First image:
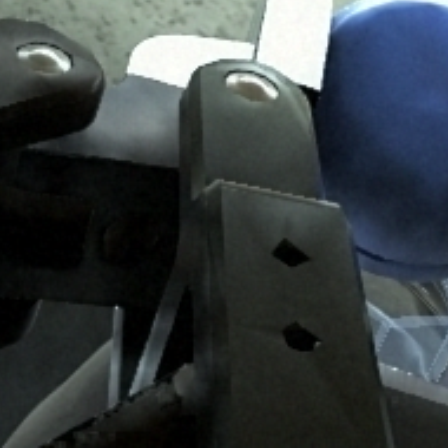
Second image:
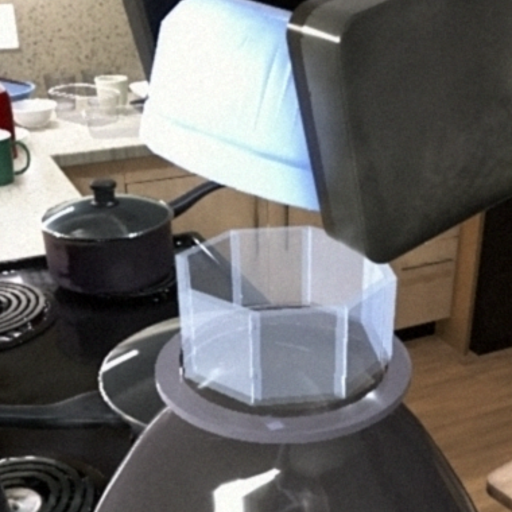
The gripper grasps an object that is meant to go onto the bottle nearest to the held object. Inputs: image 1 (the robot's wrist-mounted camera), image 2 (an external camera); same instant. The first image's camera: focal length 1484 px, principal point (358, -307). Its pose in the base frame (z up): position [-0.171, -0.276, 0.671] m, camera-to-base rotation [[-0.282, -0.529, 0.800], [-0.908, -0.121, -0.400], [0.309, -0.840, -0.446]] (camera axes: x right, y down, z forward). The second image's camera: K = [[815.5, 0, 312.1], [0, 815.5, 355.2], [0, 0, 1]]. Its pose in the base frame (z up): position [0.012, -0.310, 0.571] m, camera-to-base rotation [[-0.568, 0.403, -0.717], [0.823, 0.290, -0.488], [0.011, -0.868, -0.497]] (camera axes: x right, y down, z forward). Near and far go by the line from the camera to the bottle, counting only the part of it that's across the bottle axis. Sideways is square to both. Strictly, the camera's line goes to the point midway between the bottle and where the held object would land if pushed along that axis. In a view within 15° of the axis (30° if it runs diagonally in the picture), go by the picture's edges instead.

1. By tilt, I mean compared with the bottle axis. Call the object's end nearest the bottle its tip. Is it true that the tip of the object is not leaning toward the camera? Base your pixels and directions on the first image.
Yes
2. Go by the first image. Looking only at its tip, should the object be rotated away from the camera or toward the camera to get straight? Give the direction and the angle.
Toward the camera, 16°
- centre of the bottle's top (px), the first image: (396, 238)
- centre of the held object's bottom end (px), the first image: (402, 154)
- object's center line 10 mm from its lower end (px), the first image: (423, 112)
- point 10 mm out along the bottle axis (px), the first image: (422, 183)
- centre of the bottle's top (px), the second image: (282, 265)
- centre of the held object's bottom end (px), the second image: (290, 171)
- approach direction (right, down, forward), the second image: [-0.01, 0.87, 0.50]
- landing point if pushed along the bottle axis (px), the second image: (290, 277)
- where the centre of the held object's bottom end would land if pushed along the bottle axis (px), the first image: (370, 224)
